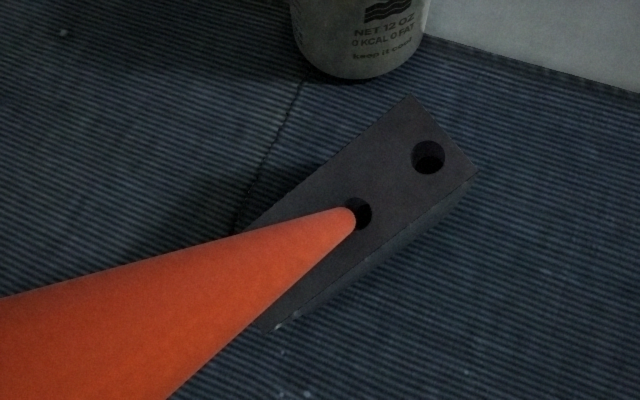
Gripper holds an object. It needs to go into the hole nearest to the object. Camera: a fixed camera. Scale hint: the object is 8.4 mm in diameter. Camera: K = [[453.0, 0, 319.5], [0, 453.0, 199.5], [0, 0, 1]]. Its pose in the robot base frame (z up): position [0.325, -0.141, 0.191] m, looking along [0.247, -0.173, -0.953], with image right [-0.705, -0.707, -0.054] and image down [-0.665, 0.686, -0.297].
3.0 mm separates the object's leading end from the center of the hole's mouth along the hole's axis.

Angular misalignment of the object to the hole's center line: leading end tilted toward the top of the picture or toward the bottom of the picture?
up
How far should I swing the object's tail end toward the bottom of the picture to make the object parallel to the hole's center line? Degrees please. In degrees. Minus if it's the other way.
-6.1
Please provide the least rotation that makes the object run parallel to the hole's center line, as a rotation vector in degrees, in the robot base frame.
[1, 8, -2]
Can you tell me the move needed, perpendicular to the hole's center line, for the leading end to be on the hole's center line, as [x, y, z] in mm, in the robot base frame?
[-1.0, -3.8, 1.1]
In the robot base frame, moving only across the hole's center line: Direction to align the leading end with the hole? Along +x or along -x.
-x
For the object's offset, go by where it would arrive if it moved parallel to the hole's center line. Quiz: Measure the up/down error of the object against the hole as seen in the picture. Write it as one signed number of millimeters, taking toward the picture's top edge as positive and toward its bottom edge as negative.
-2.2 mm
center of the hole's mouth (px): (355, 214)
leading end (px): (341, 221)
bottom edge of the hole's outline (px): (355, 230)
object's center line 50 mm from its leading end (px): (307, 239)
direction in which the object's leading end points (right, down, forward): [0.17, -0.02, 0.99]
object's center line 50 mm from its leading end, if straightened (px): (282, 210)
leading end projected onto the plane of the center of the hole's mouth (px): (343, 221)
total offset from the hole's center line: 4.1 mm
